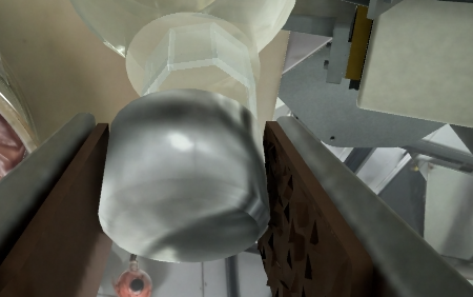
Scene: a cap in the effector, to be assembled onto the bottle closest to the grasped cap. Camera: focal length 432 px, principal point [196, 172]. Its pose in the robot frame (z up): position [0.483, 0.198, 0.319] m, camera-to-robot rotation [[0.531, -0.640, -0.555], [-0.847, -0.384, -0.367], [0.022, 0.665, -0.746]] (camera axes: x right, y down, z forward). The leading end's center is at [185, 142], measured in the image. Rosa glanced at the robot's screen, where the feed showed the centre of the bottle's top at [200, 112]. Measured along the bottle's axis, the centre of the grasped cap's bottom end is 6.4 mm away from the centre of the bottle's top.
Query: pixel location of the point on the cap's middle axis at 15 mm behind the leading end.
[184, 209]
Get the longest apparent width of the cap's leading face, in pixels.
153
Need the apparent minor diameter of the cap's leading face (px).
93
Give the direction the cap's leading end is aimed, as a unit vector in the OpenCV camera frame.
[0.00, -0.84, 0.55]
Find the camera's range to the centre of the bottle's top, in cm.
8.9 cm
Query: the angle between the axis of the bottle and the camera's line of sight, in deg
34
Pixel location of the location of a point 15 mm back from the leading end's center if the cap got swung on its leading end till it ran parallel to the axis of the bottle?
[186, 195]
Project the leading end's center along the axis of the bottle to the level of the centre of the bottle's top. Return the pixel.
[185, 123]
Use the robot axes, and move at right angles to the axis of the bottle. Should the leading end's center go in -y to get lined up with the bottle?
yes
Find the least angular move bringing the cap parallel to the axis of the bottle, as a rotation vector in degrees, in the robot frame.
[-7, 14, 0]
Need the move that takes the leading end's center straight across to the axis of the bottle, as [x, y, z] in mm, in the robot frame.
[3.9, -1.2, 0.0]
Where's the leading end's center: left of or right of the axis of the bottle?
left
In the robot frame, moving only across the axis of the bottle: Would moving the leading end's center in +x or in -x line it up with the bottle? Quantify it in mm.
3.9 mm +x
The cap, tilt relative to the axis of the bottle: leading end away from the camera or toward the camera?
toward
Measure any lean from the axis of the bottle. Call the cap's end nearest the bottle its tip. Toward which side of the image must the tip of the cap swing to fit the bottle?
Left
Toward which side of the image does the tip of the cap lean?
Right
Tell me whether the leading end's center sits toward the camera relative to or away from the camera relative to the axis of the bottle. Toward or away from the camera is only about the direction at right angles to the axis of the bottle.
away
